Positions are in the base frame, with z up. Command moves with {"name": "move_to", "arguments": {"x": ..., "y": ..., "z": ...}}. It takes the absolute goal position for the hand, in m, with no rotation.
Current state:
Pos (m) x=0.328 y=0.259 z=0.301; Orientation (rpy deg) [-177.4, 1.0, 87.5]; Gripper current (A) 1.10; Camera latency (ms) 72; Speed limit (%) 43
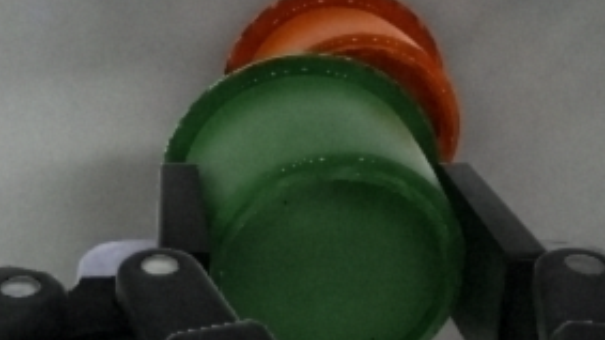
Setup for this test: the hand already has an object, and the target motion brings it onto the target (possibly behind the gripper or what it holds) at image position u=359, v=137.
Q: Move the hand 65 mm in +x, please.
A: {"name": "move_to", "arguments": {"x": 0.393, "y": 0.259, "z": 0.301}}
